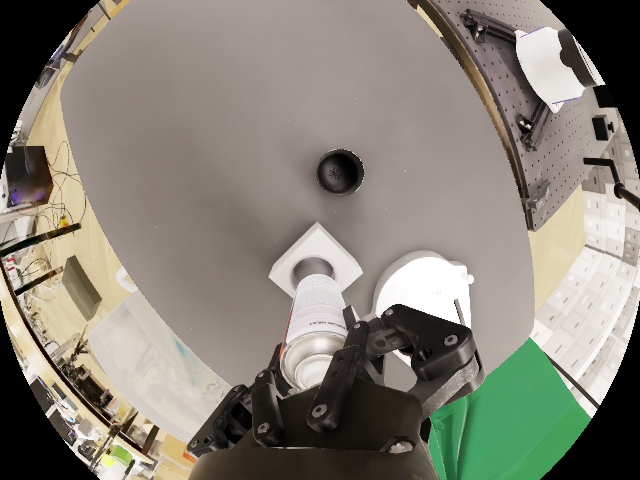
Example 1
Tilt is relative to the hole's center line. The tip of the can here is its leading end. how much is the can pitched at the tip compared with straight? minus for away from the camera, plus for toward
-9°
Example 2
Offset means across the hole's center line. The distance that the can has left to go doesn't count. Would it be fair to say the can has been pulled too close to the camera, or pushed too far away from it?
pushed
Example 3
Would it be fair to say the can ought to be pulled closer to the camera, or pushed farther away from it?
pulled
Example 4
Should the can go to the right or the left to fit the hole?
It should go to the left.
